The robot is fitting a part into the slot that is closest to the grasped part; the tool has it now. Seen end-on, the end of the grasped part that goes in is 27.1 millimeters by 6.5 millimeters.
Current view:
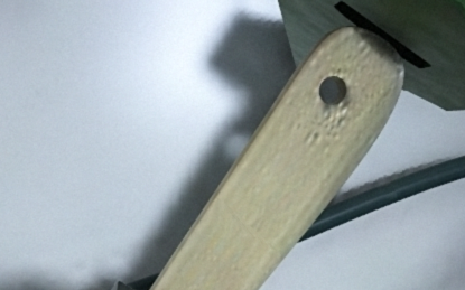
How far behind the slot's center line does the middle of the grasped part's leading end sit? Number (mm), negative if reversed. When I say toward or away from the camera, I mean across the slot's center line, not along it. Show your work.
Leading end at (380, 39), slot at (381, 36)
Gap along the axis ≈ 2.2 mm
Pushed straight in, it lands at (385, 32)
Its miss has a component of 5.7 px toward the viewer
Scale that way ≈ 1.29 px/mm
Offset = 5.7 / 1.29 = 4.4 mm
Final answer: -4.4
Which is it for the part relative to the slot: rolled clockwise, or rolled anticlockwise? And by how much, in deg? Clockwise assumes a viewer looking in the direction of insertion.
clockwise, 5°
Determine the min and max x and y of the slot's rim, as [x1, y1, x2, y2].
[333, 1, 431, 68]
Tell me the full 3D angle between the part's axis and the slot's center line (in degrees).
1°
